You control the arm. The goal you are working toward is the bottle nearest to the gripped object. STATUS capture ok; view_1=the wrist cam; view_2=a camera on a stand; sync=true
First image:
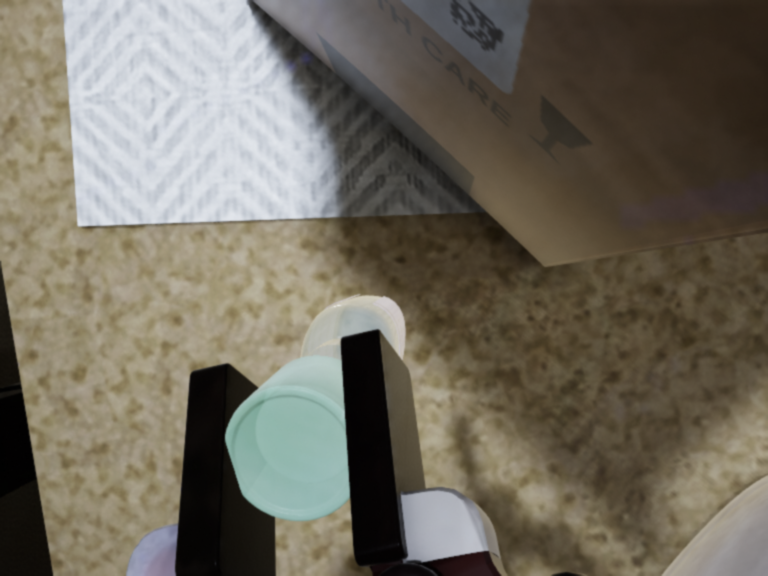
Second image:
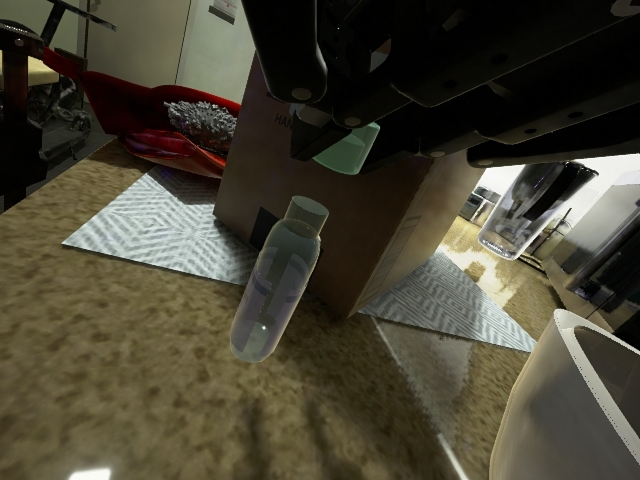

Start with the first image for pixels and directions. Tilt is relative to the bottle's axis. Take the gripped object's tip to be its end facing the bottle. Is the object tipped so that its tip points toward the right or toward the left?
Its tip points toward the right.
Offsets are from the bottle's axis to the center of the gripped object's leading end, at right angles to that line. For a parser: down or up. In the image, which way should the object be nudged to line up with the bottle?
up
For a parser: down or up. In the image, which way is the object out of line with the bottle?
down
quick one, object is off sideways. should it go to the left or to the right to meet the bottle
to the left
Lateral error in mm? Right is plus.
1.0 mm
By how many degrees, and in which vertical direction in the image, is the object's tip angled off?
7.0° up
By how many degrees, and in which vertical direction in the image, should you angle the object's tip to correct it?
7.0° down
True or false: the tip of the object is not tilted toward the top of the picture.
False
